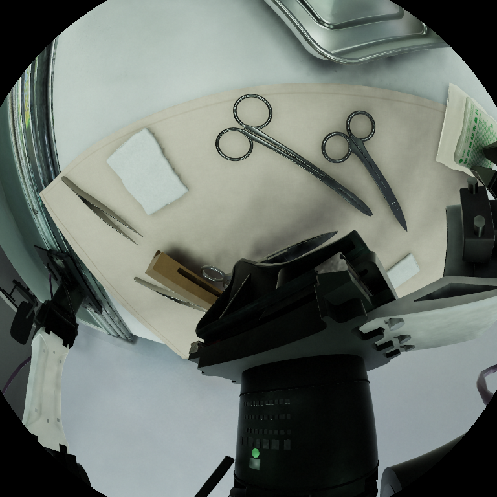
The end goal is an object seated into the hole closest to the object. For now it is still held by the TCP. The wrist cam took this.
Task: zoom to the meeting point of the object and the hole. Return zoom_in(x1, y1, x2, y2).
zoom_in(130, 170, 370, 410)
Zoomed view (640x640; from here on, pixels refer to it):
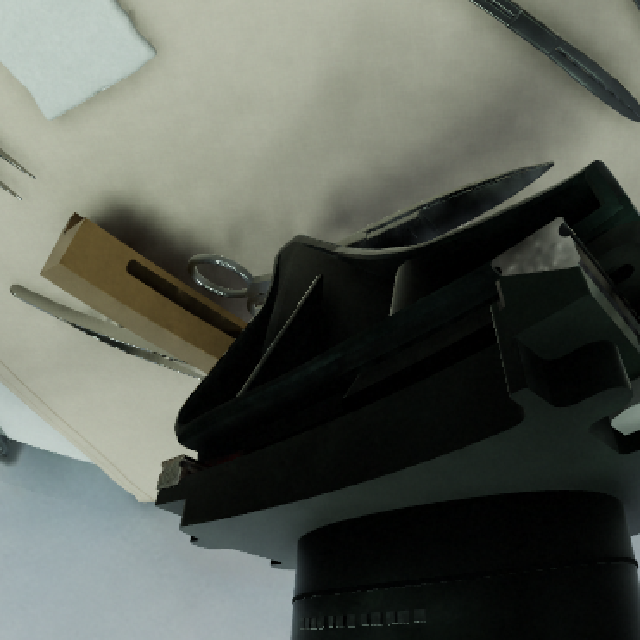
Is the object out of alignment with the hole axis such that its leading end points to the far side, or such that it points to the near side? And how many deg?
Near side, 1 deg
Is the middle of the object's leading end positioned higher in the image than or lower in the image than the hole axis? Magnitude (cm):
Lower, 0.3 cm
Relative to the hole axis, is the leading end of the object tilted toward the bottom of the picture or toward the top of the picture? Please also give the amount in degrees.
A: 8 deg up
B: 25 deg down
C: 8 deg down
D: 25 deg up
C
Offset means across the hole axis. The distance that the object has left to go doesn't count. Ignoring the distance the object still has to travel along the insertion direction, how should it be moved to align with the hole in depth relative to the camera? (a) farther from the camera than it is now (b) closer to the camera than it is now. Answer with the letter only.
b
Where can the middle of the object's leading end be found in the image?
[232, 302]
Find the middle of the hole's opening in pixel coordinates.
[188, 302]
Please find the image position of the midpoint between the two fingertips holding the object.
[335, 250]
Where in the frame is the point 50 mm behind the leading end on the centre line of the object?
[311, 270]
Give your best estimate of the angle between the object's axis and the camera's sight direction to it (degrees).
34 deg
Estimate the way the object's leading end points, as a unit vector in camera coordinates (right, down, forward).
[-0.64, 0.35, 0.68]
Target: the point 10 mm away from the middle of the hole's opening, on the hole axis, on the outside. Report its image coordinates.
[200, 301]
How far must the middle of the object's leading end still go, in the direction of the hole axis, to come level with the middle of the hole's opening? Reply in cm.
0.6 cm
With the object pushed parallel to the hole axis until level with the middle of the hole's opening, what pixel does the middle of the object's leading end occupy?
[225, 303]
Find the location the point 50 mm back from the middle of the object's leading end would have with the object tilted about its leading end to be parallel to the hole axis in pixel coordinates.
[312, 290]
